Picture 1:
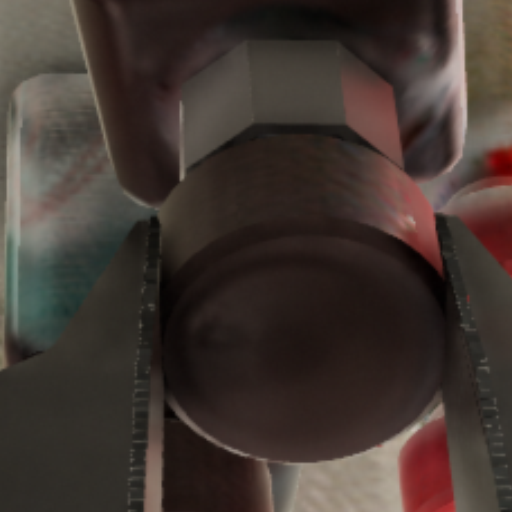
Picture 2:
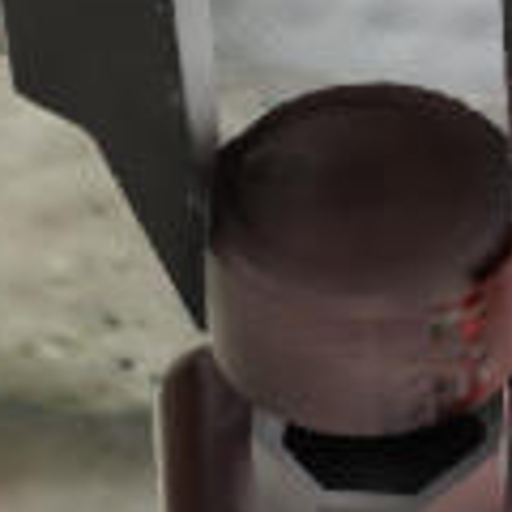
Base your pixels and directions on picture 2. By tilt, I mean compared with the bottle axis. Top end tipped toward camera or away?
away
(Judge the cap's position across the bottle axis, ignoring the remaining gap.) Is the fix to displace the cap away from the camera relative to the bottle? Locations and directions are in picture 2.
No
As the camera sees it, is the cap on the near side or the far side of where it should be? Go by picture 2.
the far side
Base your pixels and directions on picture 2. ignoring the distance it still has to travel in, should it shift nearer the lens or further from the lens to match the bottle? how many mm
nearer the lens, 2.2 mm
